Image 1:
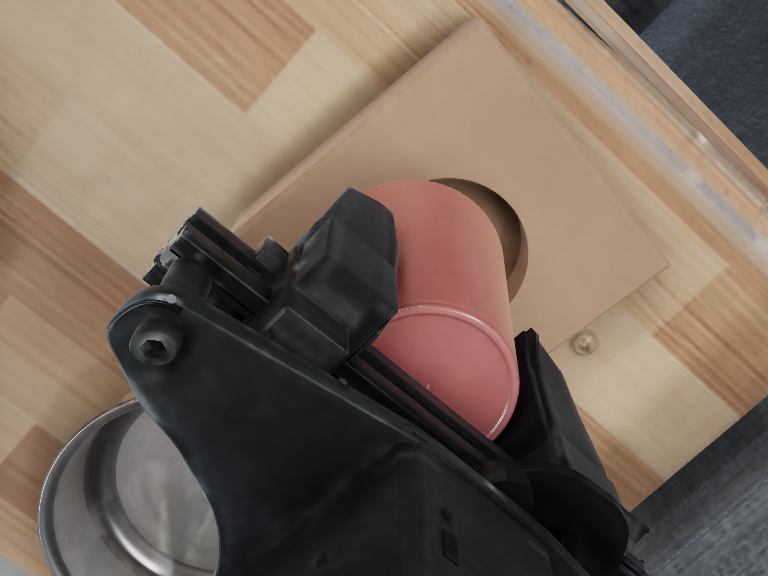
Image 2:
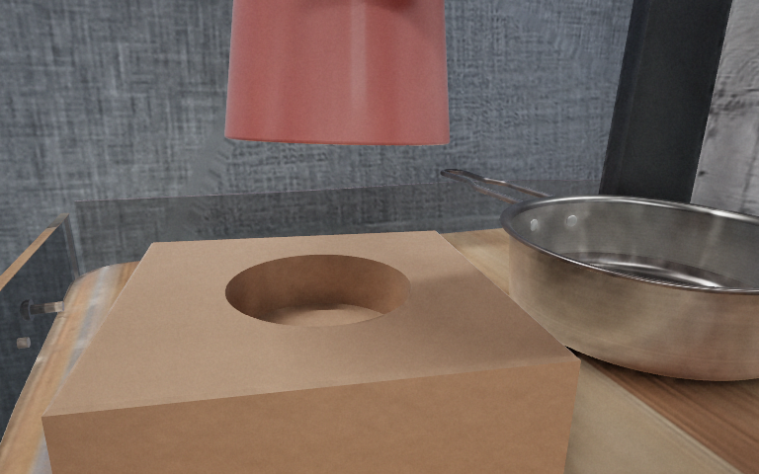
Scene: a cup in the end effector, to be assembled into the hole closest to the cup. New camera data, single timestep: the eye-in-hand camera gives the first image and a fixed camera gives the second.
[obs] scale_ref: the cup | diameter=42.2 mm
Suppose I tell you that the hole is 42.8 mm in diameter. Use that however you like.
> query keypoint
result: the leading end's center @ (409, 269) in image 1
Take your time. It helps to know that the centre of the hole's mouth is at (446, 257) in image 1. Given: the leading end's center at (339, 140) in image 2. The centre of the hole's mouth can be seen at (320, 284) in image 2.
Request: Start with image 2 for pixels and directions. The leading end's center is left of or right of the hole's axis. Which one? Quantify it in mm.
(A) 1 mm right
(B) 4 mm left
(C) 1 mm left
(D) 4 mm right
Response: D

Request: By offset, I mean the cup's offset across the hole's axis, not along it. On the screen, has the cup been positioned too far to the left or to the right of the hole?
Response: It has been positioned too far to the right.

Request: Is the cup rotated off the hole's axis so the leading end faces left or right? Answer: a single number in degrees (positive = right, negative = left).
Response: -1

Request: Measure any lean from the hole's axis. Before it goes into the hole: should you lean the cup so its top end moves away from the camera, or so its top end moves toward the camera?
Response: toward

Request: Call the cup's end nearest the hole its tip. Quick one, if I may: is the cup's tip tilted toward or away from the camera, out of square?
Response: Toward

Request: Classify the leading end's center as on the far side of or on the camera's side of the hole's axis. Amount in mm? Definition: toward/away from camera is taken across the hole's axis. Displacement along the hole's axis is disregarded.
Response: camera's side, 13 mm

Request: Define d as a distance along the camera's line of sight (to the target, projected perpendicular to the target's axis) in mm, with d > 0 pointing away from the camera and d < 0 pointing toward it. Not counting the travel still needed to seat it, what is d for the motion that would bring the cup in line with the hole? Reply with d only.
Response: 13

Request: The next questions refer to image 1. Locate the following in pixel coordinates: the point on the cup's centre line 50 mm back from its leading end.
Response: (424, 382)

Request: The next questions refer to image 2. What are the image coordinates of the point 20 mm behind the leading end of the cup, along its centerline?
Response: (340, 29)

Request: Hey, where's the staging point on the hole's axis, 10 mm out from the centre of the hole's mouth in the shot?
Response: (319, 243)

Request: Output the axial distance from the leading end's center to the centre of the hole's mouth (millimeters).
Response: 35 mm

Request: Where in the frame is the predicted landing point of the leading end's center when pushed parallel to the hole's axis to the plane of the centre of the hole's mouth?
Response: (339, 307)

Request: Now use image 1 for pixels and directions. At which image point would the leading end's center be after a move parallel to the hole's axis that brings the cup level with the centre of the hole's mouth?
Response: (407, 226)
